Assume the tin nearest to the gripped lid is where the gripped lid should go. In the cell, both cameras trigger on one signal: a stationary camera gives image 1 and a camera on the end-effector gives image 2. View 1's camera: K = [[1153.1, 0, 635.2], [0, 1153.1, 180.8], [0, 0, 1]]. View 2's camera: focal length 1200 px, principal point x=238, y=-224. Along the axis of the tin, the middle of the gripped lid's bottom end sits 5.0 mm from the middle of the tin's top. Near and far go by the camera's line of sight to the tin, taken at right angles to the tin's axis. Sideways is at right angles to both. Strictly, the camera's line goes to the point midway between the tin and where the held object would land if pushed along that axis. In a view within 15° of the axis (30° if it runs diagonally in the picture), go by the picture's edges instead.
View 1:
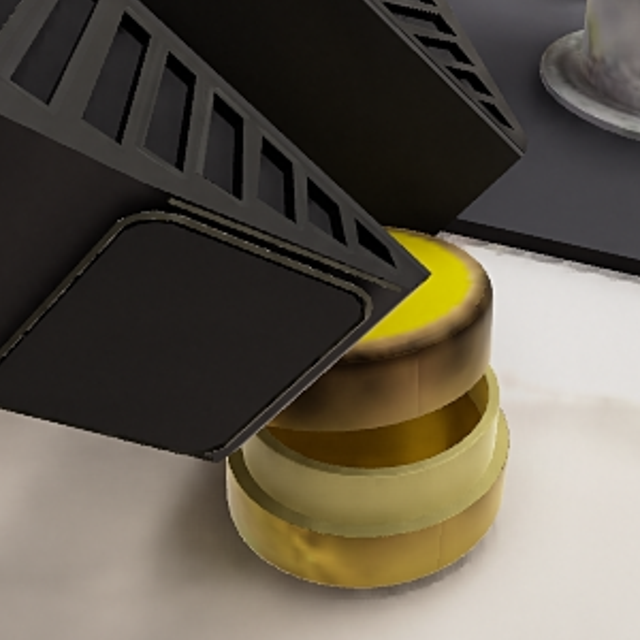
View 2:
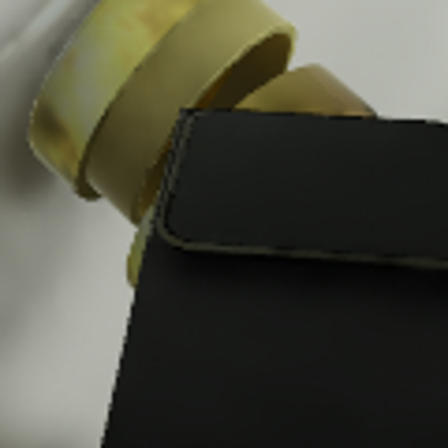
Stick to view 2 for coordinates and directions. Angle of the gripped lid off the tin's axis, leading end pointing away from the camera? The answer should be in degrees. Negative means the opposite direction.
7
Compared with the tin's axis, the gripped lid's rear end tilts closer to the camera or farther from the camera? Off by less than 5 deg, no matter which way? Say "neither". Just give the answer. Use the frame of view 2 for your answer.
closer
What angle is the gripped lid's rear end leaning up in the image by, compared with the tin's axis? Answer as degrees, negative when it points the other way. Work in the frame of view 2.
-3
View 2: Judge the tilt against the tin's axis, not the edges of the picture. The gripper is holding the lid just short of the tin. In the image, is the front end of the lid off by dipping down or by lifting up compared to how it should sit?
up
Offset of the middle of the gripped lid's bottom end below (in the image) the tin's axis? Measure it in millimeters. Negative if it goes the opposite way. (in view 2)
3.0
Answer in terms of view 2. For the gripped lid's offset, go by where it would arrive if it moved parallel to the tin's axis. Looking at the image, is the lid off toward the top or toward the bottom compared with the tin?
It's off toward the bottom of the image.
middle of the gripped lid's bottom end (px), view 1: x=346, y=349
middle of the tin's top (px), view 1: x=374, y=387
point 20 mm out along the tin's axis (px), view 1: x=382, y=227
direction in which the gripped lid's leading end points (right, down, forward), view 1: [-0.07, 0.93, 0.37]
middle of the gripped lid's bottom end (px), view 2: x=236, y=179
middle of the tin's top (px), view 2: x=219, y=125
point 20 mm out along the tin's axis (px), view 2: x=366, y=253
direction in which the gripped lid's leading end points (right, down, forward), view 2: [-0.69, -0.51, 0.52]
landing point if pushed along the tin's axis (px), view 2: x=201, y=148
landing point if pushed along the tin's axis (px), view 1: x=345, y=387
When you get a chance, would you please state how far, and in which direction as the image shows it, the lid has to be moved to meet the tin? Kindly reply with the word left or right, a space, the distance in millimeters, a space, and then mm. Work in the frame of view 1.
right 3.0 mm
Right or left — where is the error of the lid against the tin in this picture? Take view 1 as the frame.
Left
